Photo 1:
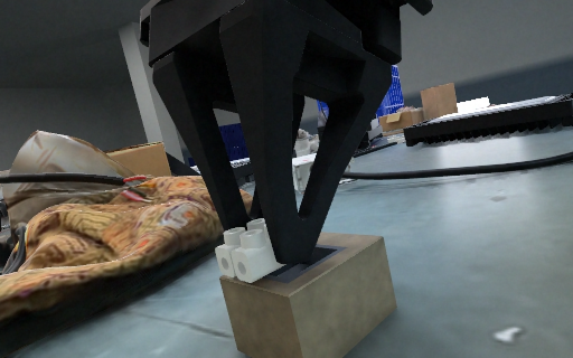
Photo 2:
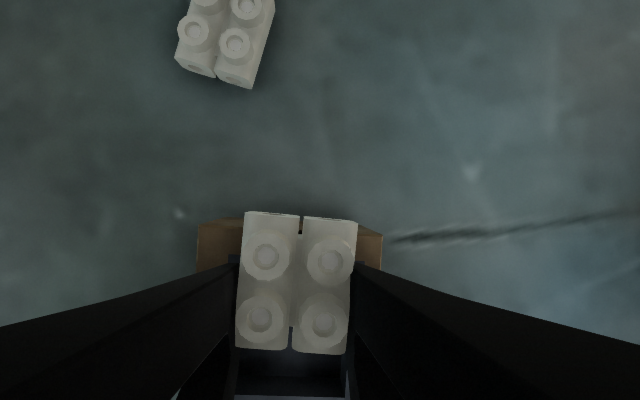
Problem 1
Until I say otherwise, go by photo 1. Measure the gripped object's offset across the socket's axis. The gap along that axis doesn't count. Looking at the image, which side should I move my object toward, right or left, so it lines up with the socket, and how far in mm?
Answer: Right, 11 mm
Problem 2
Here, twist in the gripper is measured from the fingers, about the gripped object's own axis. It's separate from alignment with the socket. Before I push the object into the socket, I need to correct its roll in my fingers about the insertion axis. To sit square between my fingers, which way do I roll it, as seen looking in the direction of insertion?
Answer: Counterclockwise
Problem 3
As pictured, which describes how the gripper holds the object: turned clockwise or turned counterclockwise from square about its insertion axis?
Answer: It's held turned clockwise from square.
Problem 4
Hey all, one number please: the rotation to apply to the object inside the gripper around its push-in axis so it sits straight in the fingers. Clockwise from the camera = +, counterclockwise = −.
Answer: -5°
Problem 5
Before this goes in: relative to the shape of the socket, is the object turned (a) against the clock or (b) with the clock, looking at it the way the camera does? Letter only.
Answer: b
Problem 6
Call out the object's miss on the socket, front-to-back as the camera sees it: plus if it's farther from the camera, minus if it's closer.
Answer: -8 mm
